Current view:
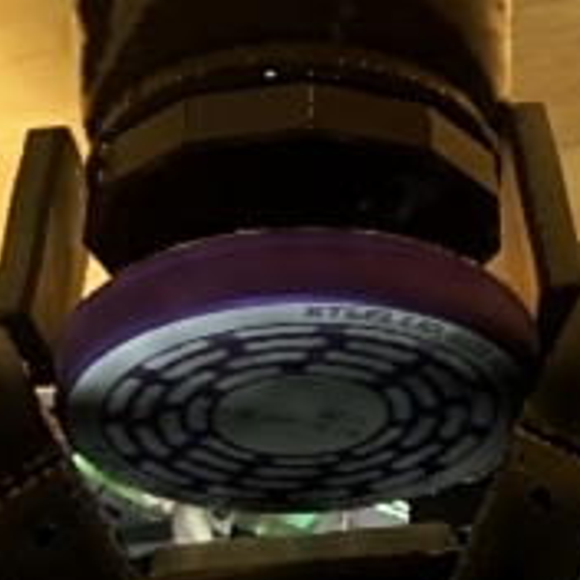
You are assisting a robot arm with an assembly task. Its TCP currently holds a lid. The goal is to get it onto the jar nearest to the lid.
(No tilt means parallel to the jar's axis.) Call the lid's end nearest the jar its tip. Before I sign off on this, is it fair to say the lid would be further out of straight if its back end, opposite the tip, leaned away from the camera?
No
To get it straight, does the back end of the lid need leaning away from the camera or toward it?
Away from the camera
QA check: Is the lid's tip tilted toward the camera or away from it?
The tip is tilted 8° away from the camera.
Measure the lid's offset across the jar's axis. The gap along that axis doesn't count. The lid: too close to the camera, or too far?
Too far
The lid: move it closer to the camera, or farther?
Closer
